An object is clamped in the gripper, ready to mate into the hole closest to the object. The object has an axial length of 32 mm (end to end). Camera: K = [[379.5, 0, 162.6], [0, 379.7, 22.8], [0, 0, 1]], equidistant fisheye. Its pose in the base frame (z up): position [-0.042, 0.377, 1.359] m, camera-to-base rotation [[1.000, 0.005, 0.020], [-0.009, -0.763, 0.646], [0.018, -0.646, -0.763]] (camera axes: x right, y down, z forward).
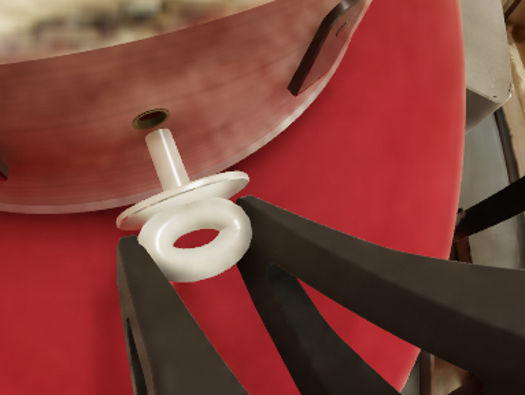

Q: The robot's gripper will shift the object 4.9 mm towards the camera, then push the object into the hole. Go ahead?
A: Yes. It's already straight, so go ahead.
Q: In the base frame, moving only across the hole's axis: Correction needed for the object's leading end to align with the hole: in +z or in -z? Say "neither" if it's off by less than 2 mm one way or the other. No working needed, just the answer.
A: +z
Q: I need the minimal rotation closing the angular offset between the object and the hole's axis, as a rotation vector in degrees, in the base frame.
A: [0, 0, -1]
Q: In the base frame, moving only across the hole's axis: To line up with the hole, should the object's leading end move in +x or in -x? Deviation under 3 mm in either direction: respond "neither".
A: neither
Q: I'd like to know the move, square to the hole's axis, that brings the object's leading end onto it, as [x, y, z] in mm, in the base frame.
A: [-0.8, -0.3, 4.8]
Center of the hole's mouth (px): [151, 120]
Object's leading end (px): [157, 135]
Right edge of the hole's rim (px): [166, 115]
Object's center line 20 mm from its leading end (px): [191, 222]
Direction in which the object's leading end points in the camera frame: [-0.33, -0.73, 0.60]
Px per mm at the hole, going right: 5.0
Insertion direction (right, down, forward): [-0.31, -0.73, 0.61]
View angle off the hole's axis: 66°
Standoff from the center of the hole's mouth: 1.5 mm
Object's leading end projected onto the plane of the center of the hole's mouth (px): [155, 128]
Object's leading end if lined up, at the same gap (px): [153, 126]
